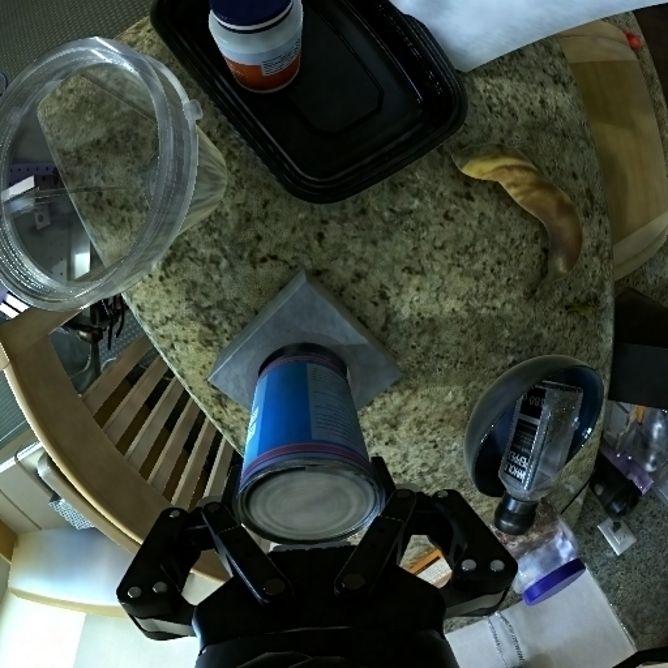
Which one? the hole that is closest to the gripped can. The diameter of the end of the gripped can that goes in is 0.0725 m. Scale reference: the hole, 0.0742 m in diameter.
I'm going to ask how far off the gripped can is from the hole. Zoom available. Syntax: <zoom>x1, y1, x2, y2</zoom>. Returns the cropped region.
<zoom>130, 250, 430, 550</zoom>
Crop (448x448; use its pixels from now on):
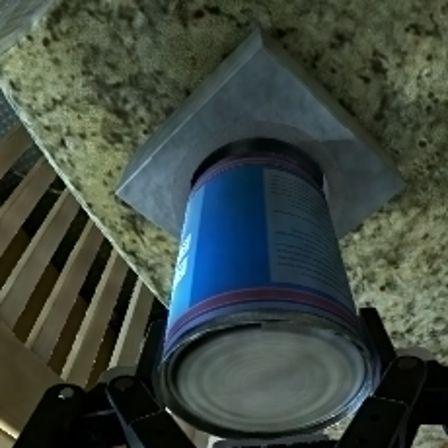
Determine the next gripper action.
Move the gripped can 1.0 mm right and 3.5 mm to the near side. Then guide it straight in.
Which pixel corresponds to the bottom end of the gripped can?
(257, 211)
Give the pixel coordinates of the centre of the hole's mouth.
(258, 200)
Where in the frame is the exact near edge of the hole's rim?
(255, 137)
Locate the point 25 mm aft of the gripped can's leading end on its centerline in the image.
(258, 240)
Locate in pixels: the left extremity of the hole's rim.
(188, 204)
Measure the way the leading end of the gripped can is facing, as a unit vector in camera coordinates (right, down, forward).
[-0.11, -0.40, 0.91]
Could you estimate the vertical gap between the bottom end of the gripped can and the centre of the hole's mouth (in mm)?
4.7
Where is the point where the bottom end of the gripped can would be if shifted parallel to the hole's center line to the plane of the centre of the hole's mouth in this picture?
(257, 206)
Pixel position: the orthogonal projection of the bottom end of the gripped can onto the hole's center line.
(258, 205)
